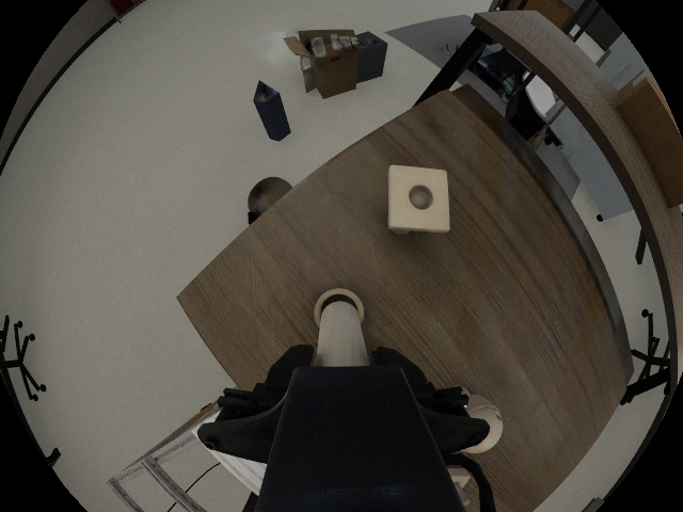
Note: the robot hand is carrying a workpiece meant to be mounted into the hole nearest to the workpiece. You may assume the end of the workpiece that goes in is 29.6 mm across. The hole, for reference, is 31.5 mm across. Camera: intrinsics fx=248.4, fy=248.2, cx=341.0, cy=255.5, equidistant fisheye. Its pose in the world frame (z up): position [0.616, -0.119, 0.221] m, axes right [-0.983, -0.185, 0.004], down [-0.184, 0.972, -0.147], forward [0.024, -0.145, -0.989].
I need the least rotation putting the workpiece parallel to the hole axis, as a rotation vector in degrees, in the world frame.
[17, 6, 0]

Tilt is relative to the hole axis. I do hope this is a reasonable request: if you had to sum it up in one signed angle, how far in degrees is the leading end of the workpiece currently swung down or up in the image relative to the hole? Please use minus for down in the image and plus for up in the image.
+18°

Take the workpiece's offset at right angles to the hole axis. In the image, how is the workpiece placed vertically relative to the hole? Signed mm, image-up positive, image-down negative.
-3.4 mm

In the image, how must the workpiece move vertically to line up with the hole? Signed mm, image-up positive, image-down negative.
+3.4 mm

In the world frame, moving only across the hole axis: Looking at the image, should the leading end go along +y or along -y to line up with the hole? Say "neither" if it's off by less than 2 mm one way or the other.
-y

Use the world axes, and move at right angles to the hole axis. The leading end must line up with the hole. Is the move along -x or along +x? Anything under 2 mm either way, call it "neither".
neither

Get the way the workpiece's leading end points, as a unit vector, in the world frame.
[0.10, -0.30, -0.95]

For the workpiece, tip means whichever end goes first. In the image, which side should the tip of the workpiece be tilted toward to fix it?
Right

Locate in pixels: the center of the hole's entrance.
(339, 313)

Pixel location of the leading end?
(339, 318)

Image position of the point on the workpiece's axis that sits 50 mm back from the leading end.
(343, 351)

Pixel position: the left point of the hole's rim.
(319, 313)

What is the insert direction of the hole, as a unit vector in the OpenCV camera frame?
[0.00, 0.15, 0.99]

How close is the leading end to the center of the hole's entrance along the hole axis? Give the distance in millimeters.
Hard to tell when looking along the axis: about 0 to 19 mm. A look from the side would help.

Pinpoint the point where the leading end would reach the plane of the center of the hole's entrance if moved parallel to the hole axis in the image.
(339, 317)
